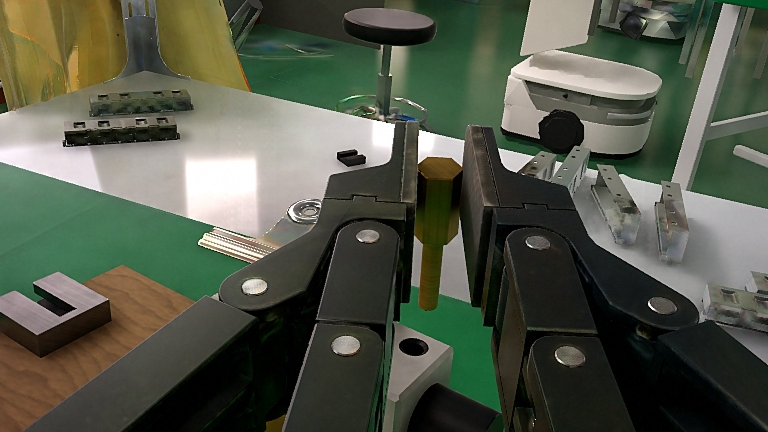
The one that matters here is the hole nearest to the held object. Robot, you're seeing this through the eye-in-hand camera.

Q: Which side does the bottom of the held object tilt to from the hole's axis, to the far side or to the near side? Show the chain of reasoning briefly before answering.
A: If it were straight, the held object would be seen about 57° from end-on
It's seen about 49° from end-on
Its top leans 57 - 49 = 8° to the near side, so its bottom points to the far side
=> far side
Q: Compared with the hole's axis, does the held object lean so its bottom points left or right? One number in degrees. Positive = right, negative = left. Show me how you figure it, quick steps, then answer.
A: Bottom at [427, 306]
30 mm back along its center line: [436, 208]
If it were straight, that would be at [439, 200]
The difference has a component of 2.8 px left
At about 4.27 px/mm, that's 2.8 / 4.27 = 0.7 mm
Its top leans asin(0.7 / 30) = 1° that way, so its bottom points right
=> 1
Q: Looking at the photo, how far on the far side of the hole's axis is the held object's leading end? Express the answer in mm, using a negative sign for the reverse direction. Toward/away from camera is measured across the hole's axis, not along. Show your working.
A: Bottom at [427, 306], hole at [413, 346]
Gap along the axis ≈ 14.8 mm
Pushed straight in, it lands at [422, 353]
Its miss has a component of 5.7 px to the near side
Scale that way ≈ 2.27 px/mm
Offset = 5.7 / 2.27 = 2.5 mm
=> -2.5
